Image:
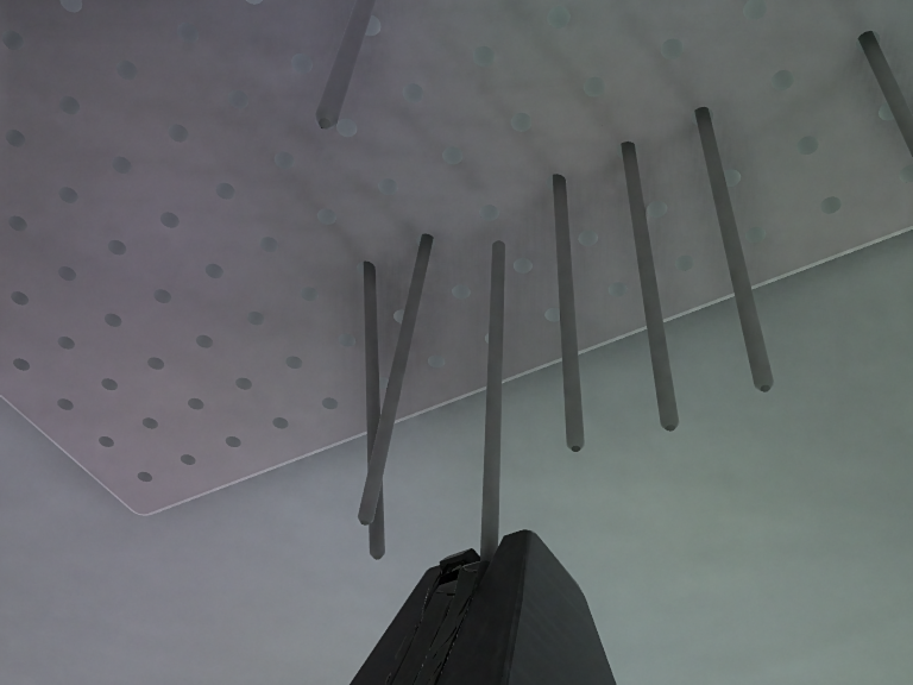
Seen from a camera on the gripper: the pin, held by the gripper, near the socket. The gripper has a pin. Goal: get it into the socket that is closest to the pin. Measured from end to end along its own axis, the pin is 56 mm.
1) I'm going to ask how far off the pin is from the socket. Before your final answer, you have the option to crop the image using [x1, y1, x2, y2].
[400, 190, 650, 440]
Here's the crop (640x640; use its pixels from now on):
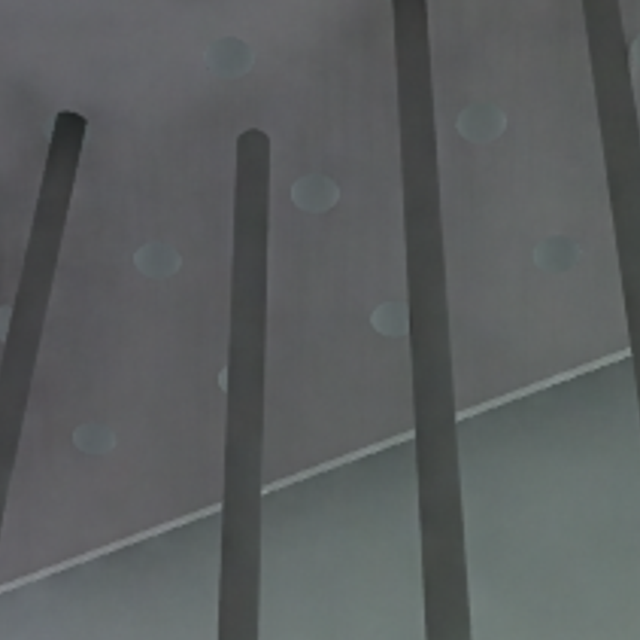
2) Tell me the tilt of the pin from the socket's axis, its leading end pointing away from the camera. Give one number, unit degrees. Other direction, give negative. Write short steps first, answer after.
Leading end at (253, 135)
30 mm back along its center line: (239, 589)
If it were straight, that would be at (225, 564)
The difference has a component of 24.8 px away from the camera
At about 17.08 px/mm, that's 24.8 / 17.08 = 1.5 mm
Its back end leans asin(1.5 / 30) = 3° that way, so its leading end points toward the camera
=> -3
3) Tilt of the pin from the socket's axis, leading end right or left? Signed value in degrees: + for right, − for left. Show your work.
Leading end at (253, 135)
30 mm back along its center line: (239, 589)
If it were straight, that would be at (225, 564)
The difference has a component of 16.7 px right
At about 24.2 px/mm, that's 16.7 / 24.2 = 0.7 mm
Its back end leans asin(0.7 / 30) = 1° that way, so its leading end points left
=> -1
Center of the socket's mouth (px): (229, 58)
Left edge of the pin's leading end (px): (236, 134)
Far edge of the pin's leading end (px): (252, 148)
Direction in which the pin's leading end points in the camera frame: [0.05, -0.70, 0.72]
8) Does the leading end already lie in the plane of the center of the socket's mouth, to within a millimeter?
No
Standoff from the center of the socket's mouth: 6.8 mm
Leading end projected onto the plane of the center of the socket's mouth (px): (258, 58)
